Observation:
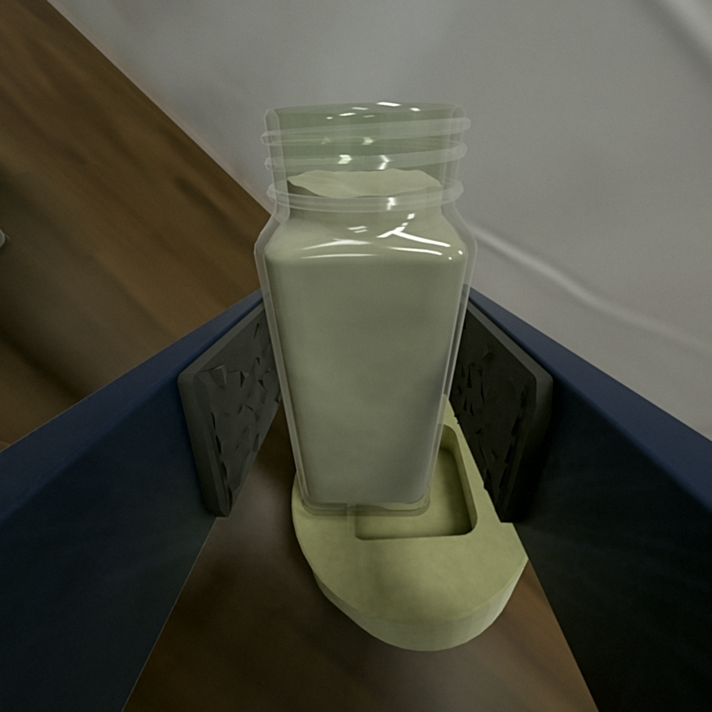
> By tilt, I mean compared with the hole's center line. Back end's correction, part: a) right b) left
b
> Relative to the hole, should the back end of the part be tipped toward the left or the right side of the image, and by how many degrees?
Toward the left side, 9 degrees
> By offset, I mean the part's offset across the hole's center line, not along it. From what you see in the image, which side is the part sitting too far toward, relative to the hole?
The left
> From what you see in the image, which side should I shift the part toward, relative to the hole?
The right
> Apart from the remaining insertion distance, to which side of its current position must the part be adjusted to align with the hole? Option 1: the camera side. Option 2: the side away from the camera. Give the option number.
1
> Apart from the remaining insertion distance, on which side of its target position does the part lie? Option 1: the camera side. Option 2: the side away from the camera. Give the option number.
2
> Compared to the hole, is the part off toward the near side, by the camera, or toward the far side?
Toward the far side, 5 mm.
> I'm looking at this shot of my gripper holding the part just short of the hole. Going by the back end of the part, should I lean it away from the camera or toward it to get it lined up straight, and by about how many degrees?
Toward the camera, 5°
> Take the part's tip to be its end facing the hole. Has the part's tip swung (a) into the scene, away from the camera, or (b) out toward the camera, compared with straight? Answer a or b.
b
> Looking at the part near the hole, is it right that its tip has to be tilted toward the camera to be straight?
No
